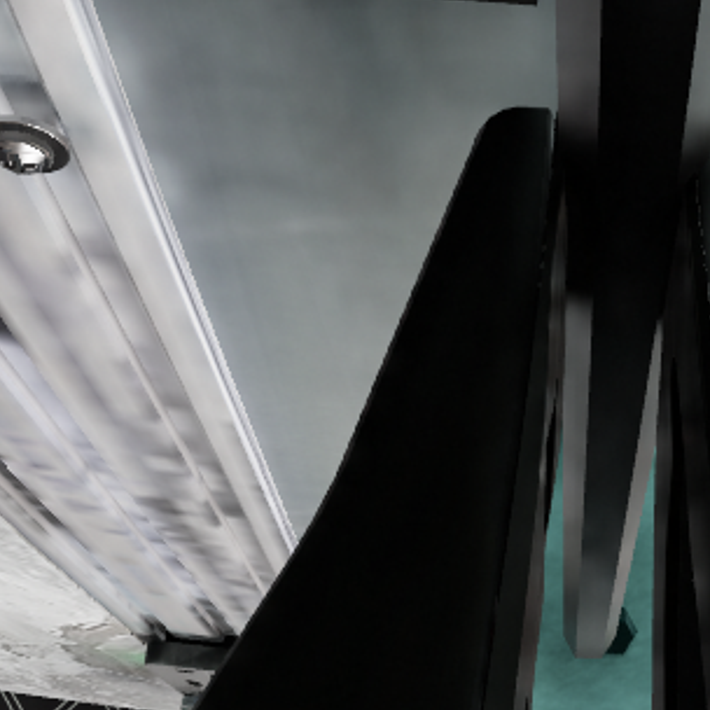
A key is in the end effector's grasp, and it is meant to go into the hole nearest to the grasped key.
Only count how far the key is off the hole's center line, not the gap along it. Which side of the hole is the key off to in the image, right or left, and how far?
Left, 3.7 mm
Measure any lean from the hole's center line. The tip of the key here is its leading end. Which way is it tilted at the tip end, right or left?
left
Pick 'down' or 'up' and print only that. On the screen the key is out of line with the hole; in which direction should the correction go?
up
